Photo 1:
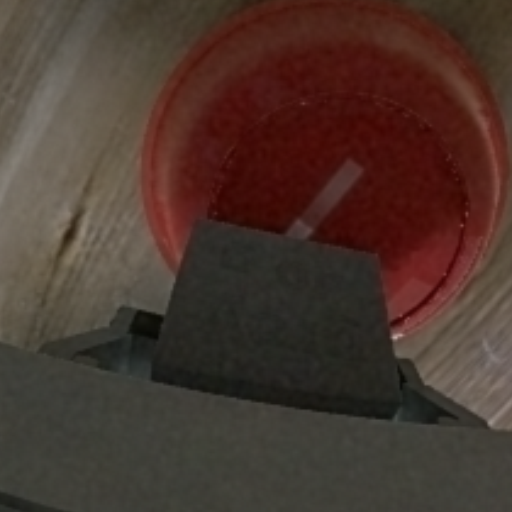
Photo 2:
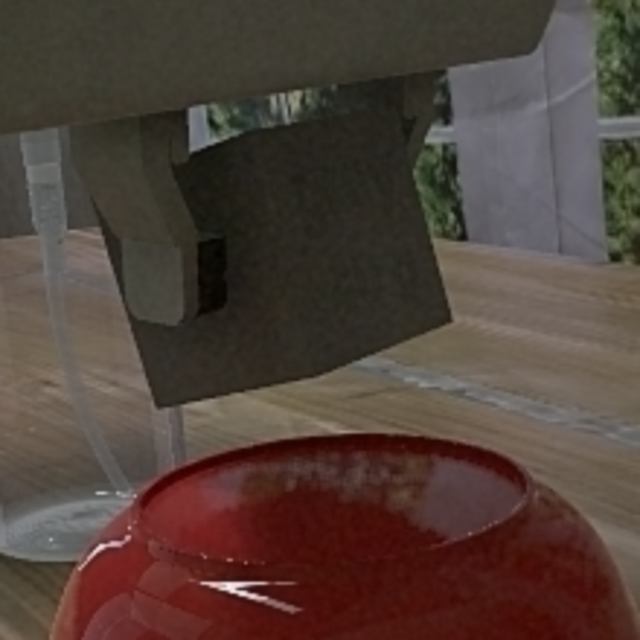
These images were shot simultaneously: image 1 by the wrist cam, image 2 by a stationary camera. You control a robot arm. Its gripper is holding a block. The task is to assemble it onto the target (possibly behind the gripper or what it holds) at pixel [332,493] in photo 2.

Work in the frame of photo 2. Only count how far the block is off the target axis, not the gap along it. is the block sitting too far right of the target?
no
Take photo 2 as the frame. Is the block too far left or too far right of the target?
left
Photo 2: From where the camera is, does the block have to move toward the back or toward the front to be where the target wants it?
front
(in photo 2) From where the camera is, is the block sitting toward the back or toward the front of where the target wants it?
back
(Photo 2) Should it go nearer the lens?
Yes
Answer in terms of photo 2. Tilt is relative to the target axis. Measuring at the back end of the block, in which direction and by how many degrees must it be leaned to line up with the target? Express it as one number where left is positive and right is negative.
-12°
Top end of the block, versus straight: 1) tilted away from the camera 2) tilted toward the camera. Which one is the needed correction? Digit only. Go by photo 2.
2
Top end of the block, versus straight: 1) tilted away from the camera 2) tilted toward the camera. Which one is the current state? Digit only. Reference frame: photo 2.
1
